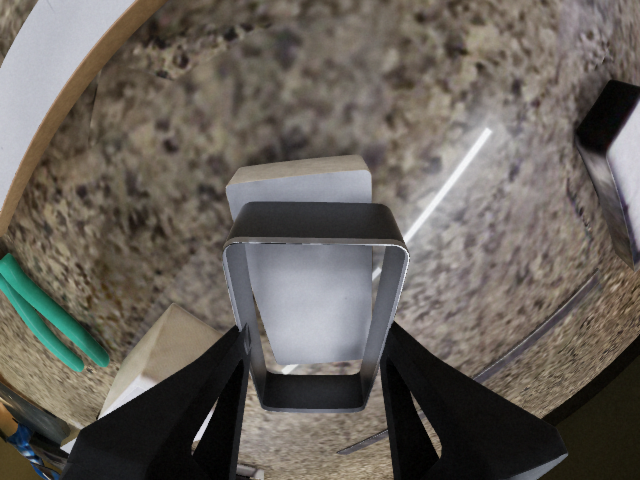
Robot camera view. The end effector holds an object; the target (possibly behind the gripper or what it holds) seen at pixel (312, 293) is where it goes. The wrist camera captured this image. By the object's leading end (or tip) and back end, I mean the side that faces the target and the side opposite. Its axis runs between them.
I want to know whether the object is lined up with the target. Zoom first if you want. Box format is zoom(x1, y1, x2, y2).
zoom(120, 90, 510, 480)
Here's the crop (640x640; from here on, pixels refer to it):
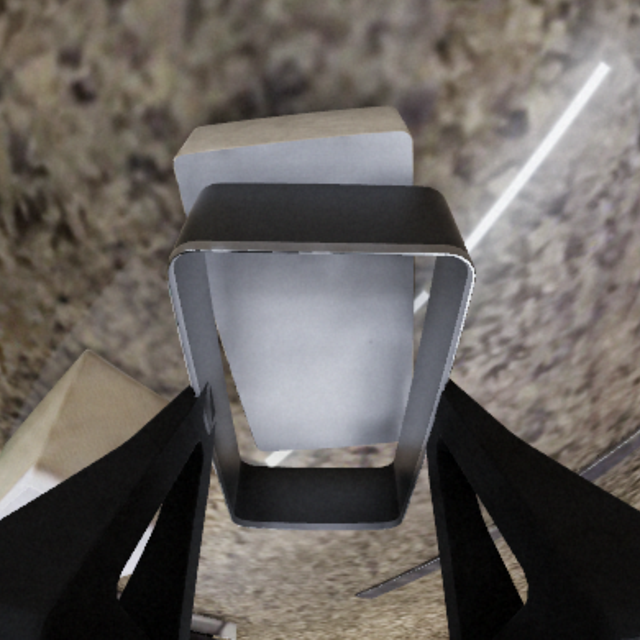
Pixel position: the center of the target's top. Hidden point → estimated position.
x=316, y=333
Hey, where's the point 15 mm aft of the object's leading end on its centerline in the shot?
x=318, y=411
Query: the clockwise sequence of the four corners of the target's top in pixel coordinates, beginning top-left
x=168, y=153, x=415, y=127, x=411, y=441, x=256, y=452
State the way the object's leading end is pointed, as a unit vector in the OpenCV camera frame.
[-0.01, -0.55, 0.83]
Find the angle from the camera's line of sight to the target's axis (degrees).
42
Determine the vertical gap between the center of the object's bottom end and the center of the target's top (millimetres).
3
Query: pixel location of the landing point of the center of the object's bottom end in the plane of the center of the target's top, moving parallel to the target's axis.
x=318, y=357
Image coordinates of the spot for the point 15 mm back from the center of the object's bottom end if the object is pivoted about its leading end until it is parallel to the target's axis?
x=319, y=410
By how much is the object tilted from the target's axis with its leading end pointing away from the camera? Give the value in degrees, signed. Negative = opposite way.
-2
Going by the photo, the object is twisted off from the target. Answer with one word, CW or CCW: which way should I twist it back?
CCW
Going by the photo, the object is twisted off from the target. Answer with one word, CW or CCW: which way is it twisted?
CW
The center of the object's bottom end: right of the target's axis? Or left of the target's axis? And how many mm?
1 mm right
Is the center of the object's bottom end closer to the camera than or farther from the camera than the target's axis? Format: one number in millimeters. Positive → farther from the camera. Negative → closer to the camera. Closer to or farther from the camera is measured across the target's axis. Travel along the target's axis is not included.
9
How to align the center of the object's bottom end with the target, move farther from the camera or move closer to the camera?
Closer
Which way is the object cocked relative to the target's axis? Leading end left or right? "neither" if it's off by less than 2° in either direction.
neither
